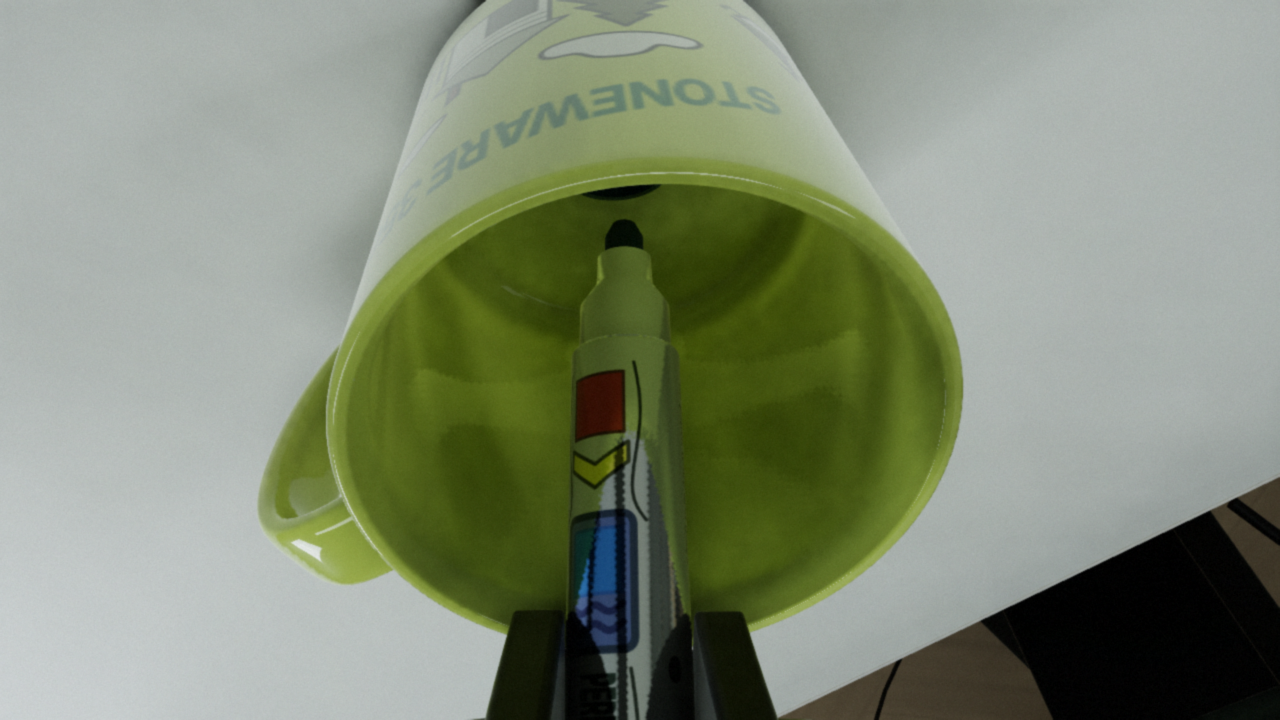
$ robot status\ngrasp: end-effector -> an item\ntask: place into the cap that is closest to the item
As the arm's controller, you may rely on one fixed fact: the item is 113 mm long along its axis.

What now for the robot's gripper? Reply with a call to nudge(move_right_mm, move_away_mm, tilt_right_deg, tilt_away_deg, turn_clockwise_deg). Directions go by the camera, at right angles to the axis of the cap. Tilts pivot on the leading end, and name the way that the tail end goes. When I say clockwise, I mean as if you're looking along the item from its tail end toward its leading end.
nudge(-0.4, 3.3, 3, 4, 0)
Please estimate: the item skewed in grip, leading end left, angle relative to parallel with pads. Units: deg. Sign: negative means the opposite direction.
0.4
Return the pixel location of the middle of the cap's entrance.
(617, 176)
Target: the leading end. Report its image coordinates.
(623, 221)
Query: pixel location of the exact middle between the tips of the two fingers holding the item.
(629, 676)
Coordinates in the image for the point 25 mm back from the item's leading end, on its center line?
(625, 357)
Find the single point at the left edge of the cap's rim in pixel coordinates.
(574, 179)
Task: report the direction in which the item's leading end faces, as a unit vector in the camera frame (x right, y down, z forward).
[-0.02, -0.92, 0.39]
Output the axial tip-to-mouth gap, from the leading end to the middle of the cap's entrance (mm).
11 mm
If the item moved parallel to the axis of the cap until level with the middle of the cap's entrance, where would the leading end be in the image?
(619, 166)
